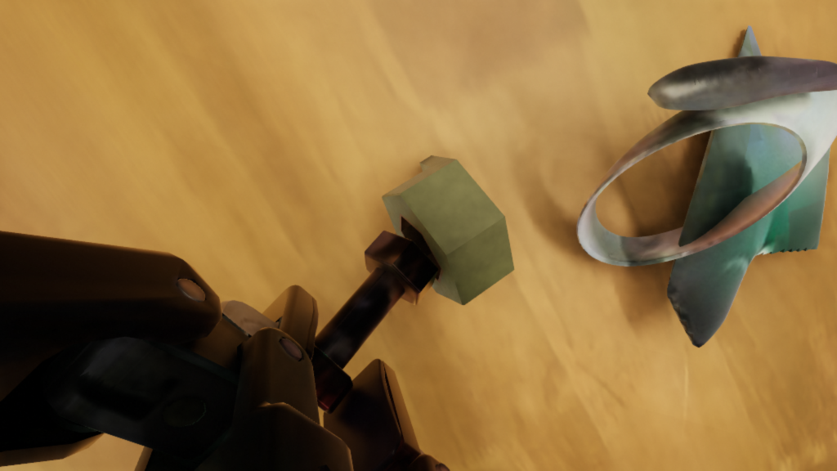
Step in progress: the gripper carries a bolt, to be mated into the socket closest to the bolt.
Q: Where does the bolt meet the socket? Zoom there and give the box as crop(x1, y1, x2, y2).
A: crop(200, 100, 490, 390)
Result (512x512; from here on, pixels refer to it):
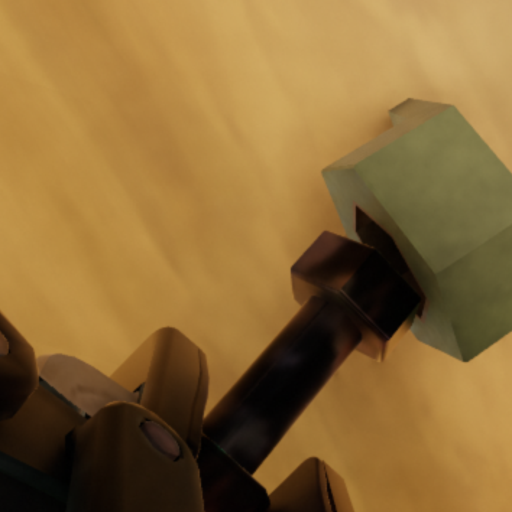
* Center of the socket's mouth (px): [388, 262]
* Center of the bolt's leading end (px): [373, 273]
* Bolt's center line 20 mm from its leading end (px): [298, 363]
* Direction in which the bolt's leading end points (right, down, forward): [0.60, -0.70, 0.40]
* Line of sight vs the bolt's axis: 69°
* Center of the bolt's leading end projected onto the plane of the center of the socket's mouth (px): [393, 260]
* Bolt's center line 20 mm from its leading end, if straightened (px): [273, 338]
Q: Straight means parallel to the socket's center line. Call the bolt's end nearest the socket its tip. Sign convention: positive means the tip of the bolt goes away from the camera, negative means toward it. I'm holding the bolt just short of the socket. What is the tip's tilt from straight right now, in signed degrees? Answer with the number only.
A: 10
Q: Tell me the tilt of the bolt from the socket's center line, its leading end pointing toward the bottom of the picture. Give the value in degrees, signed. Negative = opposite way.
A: -16
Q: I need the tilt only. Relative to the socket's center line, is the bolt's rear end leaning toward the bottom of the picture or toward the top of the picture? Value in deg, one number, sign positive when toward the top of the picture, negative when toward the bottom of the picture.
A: -16
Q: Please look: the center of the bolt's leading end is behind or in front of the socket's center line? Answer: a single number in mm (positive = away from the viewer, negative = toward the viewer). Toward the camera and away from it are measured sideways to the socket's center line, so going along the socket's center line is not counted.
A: -4
